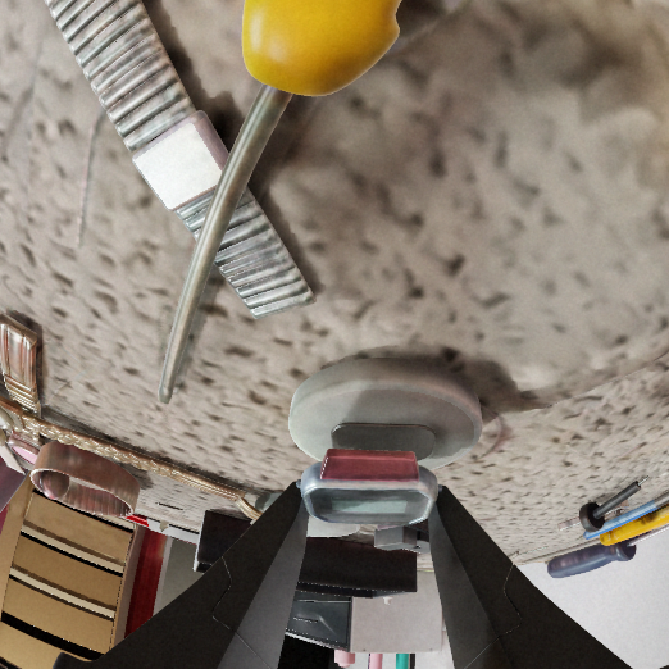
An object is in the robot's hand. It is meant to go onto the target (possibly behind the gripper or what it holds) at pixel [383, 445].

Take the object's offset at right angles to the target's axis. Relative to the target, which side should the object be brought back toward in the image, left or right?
Right
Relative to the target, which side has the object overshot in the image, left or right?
Left
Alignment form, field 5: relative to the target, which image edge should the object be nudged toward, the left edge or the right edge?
Right edge
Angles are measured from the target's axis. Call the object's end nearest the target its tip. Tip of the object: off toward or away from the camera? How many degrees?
Away, 4.3°
